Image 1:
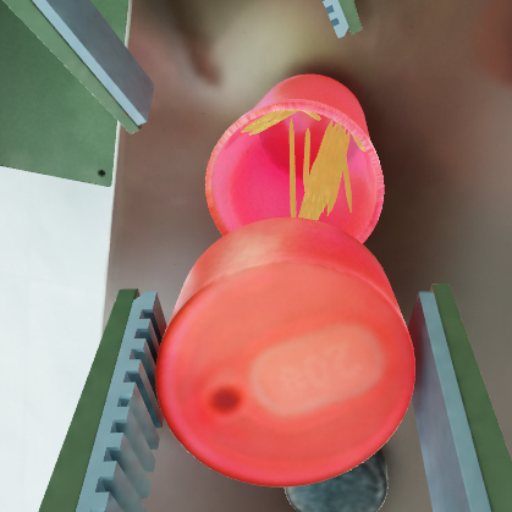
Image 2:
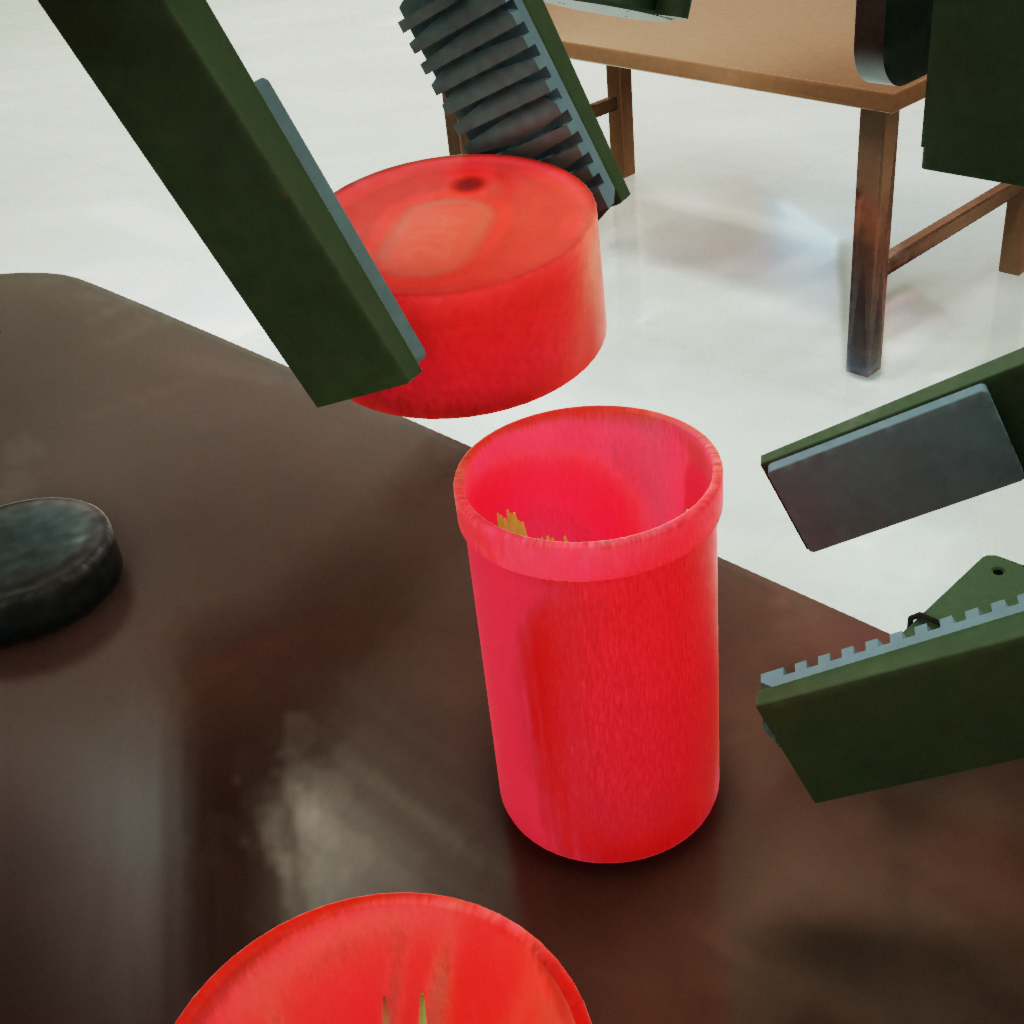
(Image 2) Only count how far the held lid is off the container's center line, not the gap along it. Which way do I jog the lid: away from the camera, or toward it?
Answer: toward

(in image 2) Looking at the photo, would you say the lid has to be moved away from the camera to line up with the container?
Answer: No

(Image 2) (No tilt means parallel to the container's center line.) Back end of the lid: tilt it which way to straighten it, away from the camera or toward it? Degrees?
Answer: Away from the camera, 7°

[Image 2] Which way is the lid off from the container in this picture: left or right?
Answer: left

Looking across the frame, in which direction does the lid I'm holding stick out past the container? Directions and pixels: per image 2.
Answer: To the left.

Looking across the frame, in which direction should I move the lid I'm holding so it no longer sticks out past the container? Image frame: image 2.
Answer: To the right.
